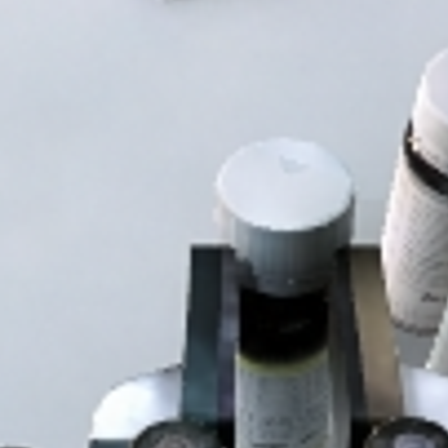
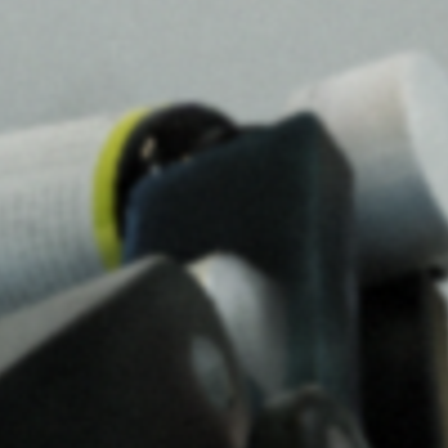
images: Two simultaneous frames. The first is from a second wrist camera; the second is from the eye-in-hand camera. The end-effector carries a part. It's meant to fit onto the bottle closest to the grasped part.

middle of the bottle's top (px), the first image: (280, 273)
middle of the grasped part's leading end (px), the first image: (283, 247)
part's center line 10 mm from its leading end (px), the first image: (285, 200)
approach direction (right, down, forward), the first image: [-0.03, 0.47, 0.88]
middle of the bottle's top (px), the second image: (266, 198)
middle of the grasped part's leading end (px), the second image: (331, 188)
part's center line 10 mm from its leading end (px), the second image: (418, 158)
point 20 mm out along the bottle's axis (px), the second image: (427, 174)
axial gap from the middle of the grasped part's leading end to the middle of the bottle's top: 0.0081 m
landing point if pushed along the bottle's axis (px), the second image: (269, 197)
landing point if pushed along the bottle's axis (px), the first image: (282, 271)
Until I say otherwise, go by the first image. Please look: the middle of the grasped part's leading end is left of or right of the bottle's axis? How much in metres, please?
right, 0.0002 m
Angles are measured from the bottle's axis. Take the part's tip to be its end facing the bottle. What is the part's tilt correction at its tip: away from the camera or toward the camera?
The tip needs 15° away from the camera.
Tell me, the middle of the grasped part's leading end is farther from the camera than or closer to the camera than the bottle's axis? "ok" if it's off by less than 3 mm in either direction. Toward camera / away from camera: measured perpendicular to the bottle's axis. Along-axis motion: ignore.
ok
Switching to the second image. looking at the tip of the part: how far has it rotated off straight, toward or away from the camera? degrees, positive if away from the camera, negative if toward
-11°
